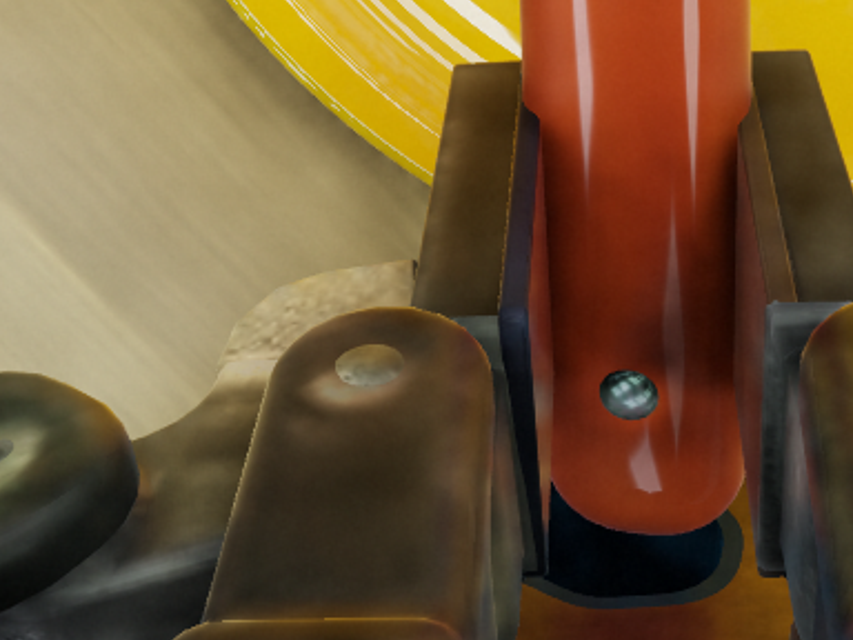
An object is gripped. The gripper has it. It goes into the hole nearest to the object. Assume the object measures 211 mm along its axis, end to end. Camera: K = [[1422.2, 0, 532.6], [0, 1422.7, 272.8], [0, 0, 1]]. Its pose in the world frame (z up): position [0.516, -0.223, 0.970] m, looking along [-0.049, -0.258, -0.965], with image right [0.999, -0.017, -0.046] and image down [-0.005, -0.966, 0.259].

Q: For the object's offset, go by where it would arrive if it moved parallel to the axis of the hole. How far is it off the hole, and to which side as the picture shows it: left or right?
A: 3 mm to the right
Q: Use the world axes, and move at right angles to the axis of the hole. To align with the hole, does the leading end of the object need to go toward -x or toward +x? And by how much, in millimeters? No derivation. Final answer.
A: 3 mm -x
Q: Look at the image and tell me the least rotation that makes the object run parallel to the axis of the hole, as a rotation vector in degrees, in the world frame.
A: [1, 1, -4]
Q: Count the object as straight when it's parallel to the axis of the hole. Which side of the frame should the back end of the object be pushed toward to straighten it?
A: Right
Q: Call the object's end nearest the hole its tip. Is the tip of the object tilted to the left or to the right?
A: The tip is tilted to the right.
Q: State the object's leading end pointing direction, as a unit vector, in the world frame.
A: [0.04, -0.97, -0.23]
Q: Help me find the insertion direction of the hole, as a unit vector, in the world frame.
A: [-0.04, -0.97, -0.24]
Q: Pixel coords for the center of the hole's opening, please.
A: (608, 532)
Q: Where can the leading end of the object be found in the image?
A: (647, 518)
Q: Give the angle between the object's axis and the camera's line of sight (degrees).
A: 52
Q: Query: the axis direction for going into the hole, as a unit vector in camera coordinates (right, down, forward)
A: [-0.01, 0.88, 0.48]
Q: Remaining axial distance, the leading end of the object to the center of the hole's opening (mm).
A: 2 mm
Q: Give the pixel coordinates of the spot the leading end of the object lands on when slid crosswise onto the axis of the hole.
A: (608, 517)
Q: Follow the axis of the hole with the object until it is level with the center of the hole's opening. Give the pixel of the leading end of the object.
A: (646, 533)
